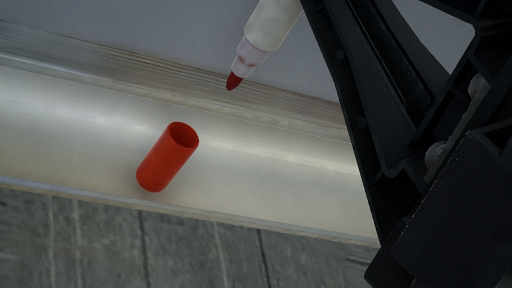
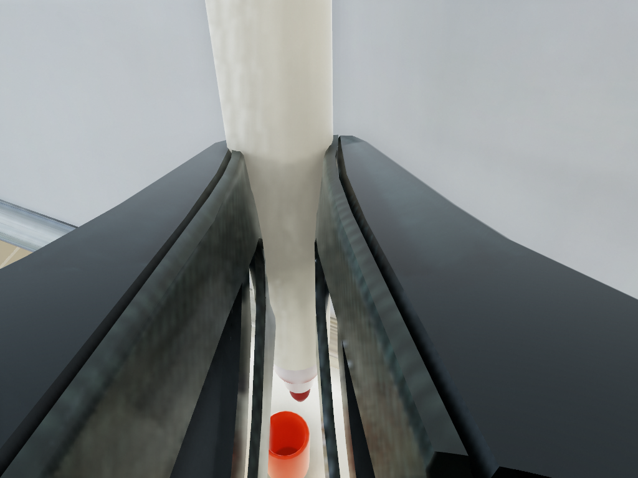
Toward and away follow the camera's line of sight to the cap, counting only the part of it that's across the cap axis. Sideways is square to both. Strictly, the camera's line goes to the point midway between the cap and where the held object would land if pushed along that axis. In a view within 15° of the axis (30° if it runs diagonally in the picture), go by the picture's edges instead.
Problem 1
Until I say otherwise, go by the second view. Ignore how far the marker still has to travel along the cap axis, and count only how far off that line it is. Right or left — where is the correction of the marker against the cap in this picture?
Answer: Left

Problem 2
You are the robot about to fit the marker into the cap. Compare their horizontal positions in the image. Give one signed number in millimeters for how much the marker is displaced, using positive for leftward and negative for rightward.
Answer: -4 mm

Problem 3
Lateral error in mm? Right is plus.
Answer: 4 mm

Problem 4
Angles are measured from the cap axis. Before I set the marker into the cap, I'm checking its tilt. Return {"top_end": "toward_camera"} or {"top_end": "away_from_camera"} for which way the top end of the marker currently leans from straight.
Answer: {"top_end": "away_from_camera"}

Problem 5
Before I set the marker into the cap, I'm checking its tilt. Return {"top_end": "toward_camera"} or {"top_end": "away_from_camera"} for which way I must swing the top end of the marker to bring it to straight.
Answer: {"top_end": "toward_camera"}

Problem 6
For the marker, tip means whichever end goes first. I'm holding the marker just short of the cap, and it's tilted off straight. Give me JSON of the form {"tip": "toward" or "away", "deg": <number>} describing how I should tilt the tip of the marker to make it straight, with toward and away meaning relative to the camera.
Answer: {"tip": "away", "deg": 5}
